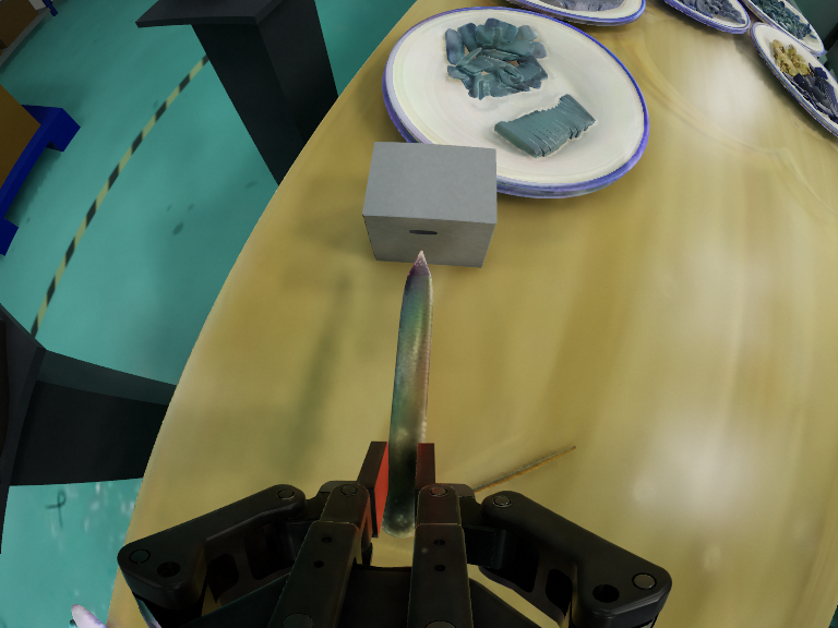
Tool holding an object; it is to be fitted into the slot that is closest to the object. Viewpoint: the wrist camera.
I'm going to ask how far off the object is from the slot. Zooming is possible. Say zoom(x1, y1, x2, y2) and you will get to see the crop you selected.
zoom(300, 170, 480, 350)
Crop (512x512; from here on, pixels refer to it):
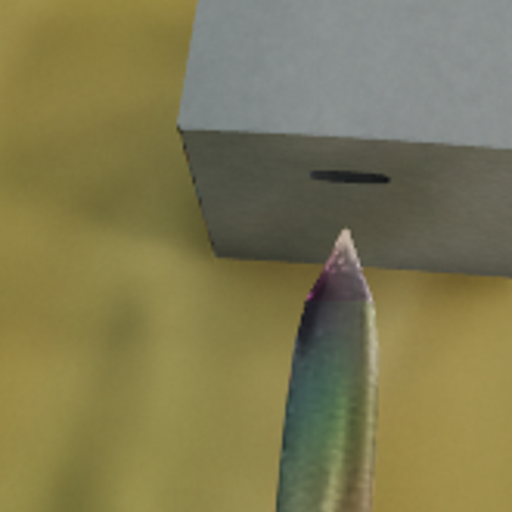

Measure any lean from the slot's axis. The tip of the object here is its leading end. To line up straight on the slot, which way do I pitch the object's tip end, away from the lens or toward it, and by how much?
Toward the lens, 8.6°

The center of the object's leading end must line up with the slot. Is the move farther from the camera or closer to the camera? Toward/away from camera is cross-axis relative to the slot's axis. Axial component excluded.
Farther
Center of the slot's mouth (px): (349, 177)
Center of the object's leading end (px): (345, 229)
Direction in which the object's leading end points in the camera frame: [0.07, -0.91, 0.41]
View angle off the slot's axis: 62.6°
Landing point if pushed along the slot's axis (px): (351, 164)
